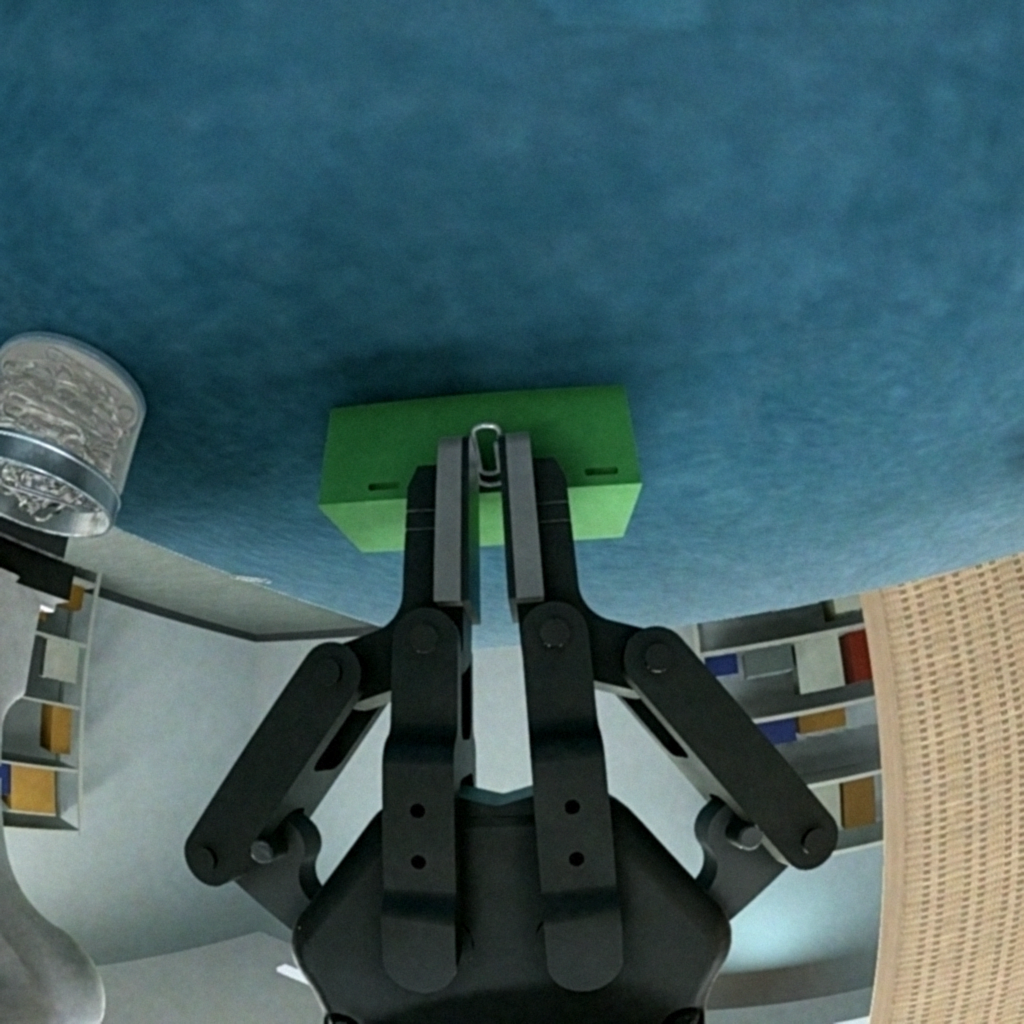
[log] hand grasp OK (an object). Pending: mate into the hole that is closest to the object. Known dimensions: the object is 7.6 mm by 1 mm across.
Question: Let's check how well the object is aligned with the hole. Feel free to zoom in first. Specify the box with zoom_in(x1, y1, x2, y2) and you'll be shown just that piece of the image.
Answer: zoom_in(430, 420, 530, 520)
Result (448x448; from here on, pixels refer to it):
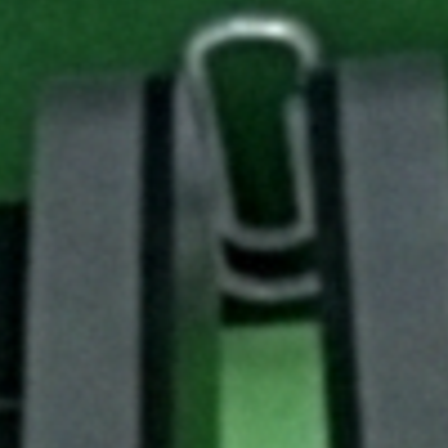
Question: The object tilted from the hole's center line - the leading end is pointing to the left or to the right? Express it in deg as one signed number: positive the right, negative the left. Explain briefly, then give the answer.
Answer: Leading end at (280, 293)
20 mm back along its center line: (250, 115)
If it were straight, that would be at (241, 116)
The difference has a component of 9.1 px to the right
At about 20.17 px/mm, that's 9.1 / 20.17 = 0.5 mm
Its tail end leans asin(0.5 / 20) = 1° that way, so its leading end points to the left
Final answer: -1
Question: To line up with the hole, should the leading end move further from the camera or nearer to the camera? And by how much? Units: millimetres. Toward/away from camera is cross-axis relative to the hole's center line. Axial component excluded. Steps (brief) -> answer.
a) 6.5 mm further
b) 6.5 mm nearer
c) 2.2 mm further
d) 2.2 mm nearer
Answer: Leading end at (280, 293), hole at (272, 261)
Gap along the axis ≈ 0.2 mm
Pushed straight in, it lands at (280, 294)
Its miss has a component of 34.1 px nearer to the camera
Scale that way ≈ 15.48 px/mm
Offset = 34.1 / 15.48 = 2.2 mm
Final answer: c
